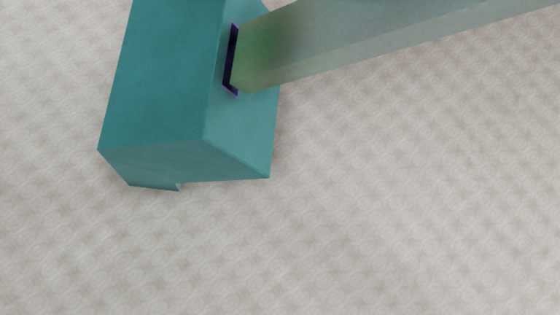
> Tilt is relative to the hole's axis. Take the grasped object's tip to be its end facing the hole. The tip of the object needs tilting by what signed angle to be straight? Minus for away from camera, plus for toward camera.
+8°
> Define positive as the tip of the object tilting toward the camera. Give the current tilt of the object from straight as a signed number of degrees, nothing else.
-8
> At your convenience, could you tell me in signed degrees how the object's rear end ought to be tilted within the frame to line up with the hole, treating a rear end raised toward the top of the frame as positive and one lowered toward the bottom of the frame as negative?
-6°
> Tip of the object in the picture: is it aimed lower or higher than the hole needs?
lower
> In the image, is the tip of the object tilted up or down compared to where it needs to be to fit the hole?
down
